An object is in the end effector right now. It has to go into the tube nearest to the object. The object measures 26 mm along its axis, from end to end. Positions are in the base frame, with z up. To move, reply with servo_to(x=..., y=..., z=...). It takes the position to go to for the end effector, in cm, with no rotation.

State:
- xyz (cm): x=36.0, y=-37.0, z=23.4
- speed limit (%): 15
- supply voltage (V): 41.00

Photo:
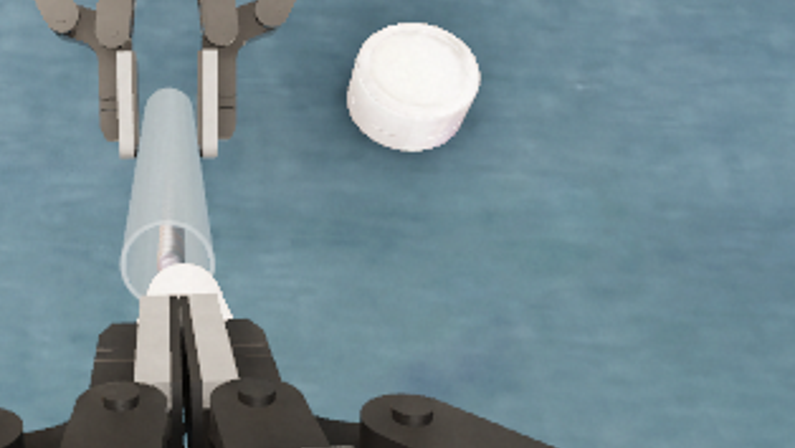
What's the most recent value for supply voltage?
41.00 V
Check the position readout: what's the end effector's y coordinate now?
-37.0 cm
